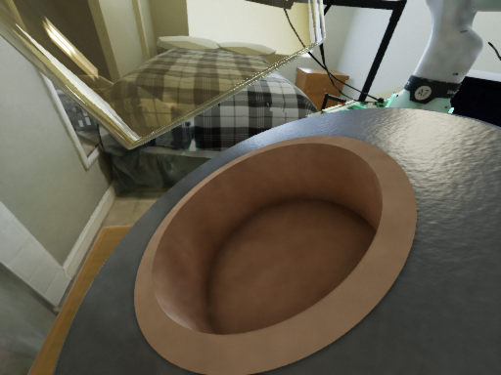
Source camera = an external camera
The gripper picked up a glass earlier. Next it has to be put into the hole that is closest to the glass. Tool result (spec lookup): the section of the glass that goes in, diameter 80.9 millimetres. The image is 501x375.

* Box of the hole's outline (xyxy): [152, 143, 382, 334]

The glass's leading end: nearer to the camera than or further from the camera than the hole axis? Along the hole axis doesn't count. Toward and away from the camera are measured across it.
Further

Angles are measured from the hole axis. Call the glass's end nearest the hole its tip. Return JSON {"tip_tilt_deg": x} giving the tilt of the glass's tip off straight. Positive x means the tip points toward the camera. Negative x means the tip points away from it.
{"tip_tilt_deg": 4}

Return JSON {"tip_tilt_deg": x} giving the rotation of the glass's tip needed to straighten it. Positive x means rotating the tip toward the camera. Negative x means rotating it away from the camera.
{"tip_tilt_deg": -4}
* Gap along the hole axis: 36.0 mm
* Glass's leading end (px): x=222, y=97
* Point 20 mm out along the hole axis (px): x=224, y=161
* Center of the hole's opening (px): x=250, y=204
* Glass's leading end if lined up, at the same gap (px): x=197, y=116
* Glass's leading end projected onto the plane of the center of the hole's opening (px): x=263, y=178
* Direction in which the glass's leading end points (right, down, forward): [0.44, 0.79, 0.44]
